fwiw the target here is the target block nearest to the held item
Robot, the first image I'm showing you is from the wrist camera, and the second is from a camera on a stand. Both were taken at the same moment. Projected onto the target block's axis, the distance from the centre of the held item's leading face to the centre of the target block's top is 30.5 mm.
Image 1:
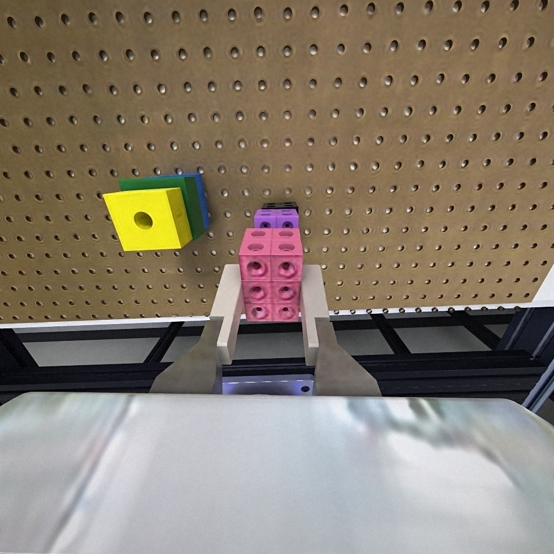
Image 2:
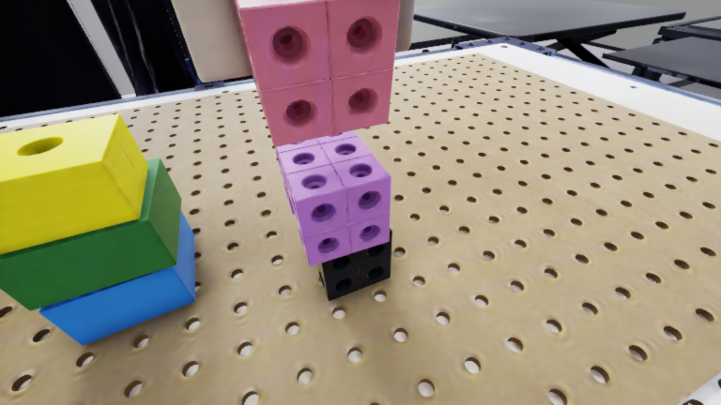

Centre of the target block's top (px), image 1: (276, 247)
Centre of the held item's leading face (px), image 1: (273, 261)
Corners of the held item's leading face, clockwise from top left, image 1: (246, 228), (299, 228), (295, 289), (251, 288)
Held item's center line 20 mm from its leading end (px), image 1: (272, 275)
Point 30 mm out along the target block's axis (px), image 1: (276, 258)
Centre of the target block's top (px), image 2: (325, 153)
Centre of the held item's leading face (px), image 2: (311, 91)
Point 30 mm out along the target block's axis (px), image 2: (316, 89)
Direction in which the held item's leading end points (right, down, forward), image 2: [-0.02, 0.65, 0.76]
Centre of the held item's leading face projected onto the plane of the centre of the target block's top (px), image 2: (320, 157)
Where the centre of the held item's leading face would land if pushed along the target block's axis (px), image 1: (273, 249)
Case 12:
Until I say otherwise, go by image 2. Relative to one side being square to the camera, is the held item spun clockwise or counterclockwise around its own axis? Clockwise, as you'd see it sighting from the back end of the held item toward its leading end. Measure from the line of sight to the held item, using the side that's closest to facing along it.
Counterclockwise
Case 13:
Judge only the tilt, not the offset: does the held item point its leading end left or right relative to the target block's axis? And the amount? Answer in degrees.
1.2° left
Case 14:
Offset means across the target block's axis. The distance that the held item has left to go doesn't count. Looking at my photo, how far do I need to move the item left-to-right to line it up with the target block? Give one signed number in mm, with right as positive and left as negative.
+2.2 mm
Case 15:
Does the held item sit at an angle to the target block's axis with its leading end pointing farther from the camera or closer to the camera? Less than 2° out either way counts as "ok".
Farther
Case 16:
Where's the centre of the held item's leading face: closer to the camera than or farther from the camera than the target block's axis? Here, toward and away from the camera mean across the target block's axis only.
Closer
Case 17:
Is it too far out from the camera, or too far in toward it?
Too far in toward the camera, 2.8 mm.
